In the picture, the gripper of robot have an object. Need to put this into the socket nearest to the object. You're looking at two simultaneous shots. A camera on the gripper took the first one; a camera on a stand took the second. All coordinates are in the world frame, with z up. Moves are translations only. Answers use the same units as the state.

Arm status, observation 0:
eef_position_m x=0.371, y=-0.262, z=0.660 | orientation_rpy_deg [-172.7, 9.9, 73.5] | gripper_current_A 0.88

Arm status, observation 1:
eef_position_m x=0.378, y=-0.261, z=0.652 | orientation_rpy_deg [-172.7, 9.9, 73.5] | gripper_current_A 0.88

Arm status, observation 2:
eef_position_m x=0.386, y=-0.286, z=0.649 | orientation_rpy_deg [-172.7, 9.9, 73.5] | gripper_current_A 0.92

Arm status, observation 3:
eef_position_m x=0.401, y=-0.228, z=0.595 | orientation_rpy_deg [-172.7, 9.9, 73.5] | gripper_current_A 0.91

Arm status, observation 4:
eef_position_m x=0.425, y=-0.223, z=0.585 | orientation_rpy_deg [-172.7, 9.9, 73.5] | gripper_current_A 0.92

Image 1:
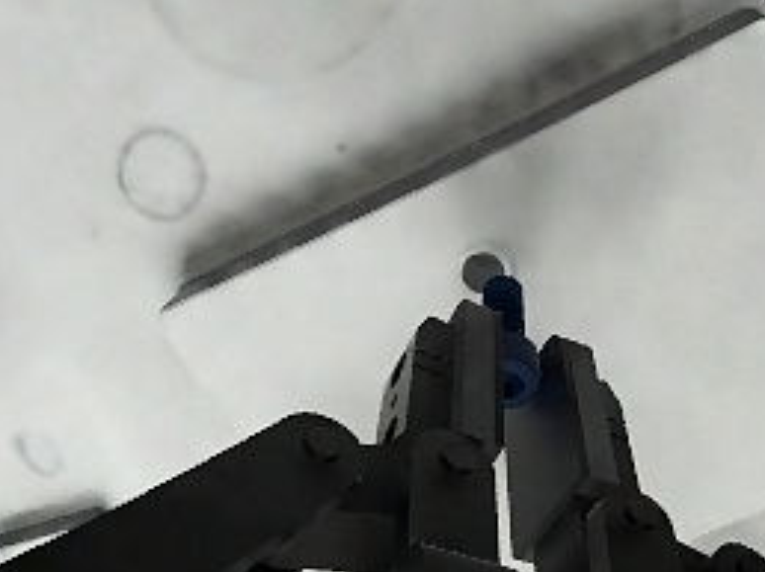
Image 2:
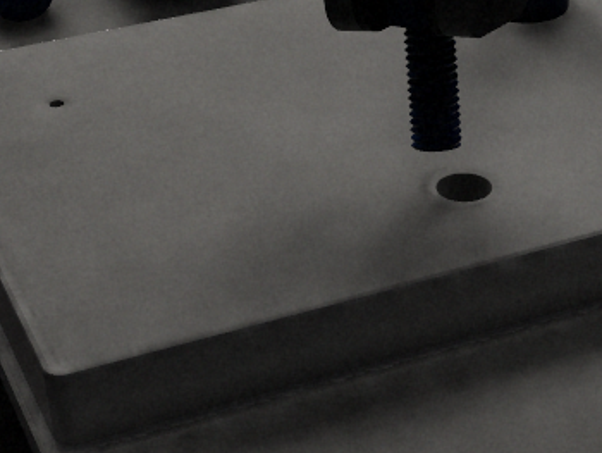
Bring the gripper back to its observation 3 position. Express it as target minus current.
x=-0.024, y=-0.005, z=0.010
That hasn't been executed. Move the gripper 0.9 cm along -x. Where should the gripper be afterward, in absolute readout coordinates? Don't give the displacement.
x=0.416, y=-0.223, z=0.585
